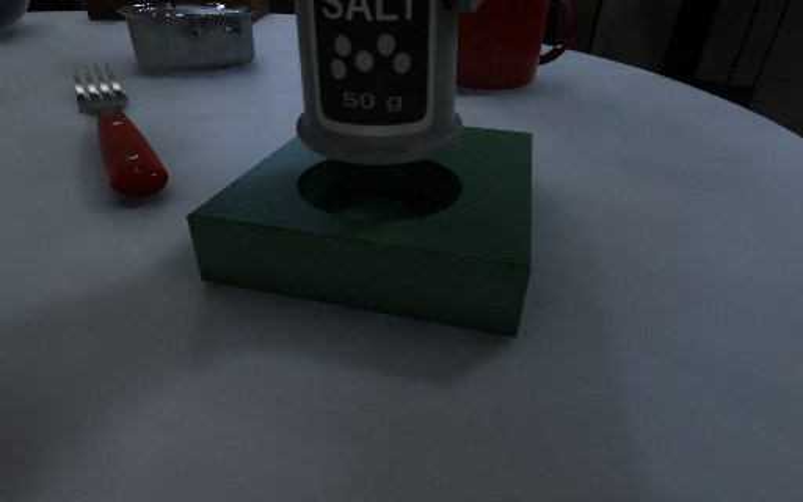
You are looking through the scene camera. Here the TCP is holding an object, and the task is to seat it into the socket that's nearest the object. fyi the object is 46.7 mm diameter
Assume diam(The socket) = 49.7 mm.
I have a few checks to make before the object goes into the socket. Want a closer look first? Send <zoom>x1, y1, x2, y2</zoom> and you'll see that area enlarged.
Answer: <zoom>220, 0, 570, 350</zoom>
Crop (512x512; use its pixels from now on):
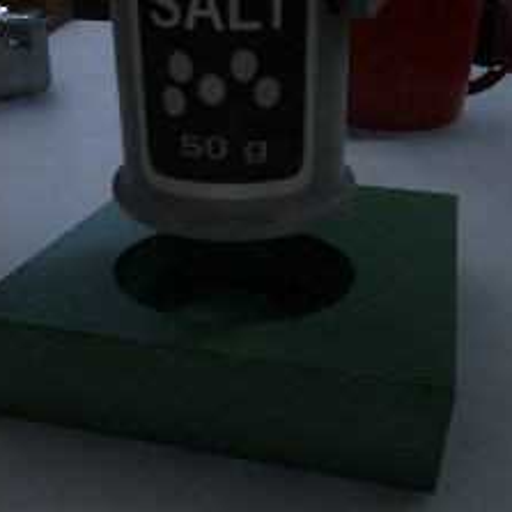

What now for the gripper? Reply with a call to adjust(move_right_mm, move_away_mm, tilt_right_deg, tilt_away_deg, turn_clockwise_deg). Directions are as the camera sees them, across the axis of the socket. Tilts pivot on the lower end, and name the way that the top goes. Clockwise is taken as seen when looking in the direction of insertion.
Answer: adjust(0.2, -0.6, 2, 5, 0)
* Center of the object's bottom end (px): (235, 192)
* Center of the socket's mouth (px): (235, 266)
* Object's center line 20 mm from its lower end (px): (232, 85)
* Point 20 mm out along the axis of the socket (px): (236, 169)
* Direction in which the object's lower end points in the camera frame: [-0.01, 0.80, 0.60]
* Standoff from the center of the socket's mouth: 15.3 mm
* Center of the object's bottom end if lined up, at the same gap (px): (236, 193)
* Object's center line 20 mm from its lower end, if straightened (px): (236, 83)
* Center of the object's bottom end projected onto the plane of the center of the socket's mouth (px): (234, 264)
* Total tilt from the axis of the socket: 5 deg
